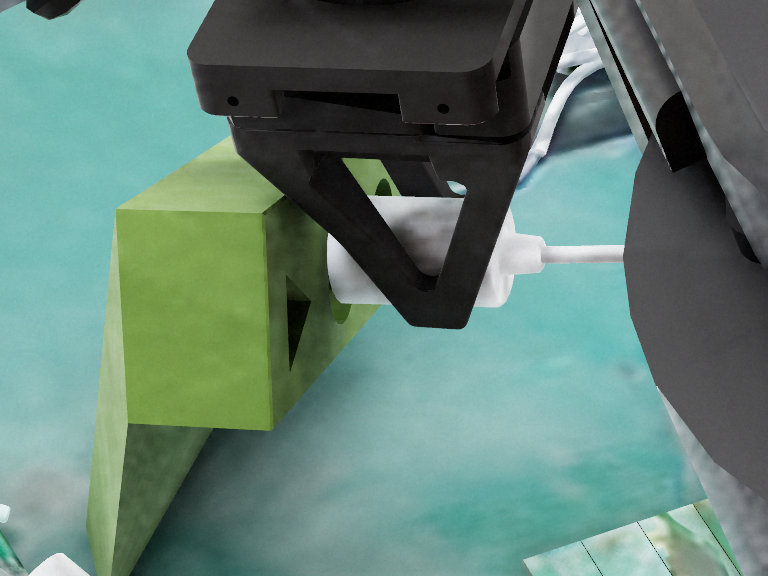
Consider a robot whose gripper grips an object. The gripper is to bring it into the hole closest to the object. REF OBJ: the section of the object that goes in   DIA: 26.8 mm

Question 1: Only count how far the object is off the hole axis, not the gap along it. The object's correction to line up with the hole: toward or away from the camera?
Away
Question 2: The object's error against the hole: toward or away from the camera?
Toward
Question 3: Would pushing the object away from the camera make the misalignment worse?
No
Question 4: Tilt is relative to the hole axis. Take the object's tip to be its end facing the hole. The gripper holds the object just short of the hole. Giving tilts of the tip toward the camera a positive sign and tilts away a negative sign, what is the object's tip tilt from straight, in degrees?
-4°
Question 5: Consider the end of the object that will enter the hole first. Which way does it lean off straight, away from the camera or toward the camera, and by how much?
Away from the camera, 4°
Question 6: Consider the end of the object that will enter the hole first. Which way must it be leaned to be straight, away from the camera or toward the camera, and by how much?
Toward the camera, 4°
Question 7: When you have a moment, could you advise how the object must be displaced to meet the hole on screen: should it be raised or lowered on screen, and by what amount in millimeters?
Lowered, 5.1 mm
